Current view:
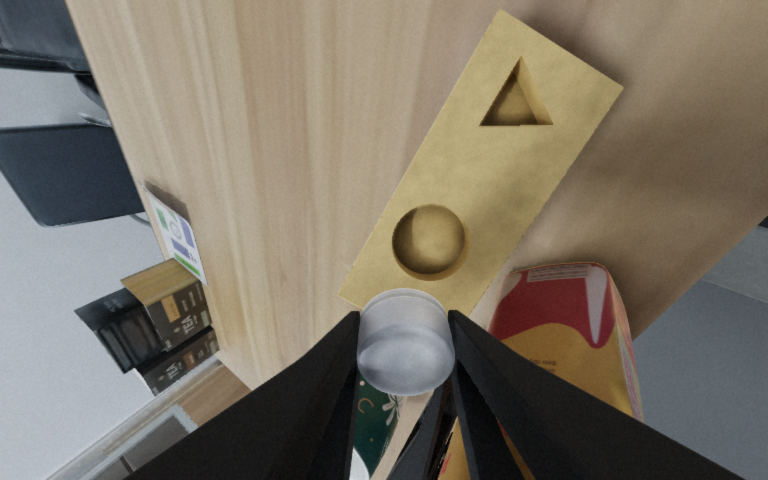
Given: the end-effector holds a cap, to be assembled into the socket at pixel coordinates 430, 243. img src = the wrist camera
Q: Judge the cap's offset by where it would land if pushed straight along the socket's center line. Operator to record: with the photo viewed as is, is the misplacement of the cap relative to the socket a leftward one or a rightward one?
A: Leftward
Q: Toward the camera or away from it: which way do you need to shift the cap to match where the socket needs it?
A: Toward
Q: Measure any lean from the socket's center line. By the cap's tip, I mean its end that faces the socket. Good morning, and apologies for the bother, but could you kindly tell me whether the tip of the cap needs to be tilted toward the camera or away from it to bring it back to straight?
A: Away
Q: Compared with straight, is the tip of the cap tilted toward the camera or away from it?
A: The tip is tilted 13° toward the camera.
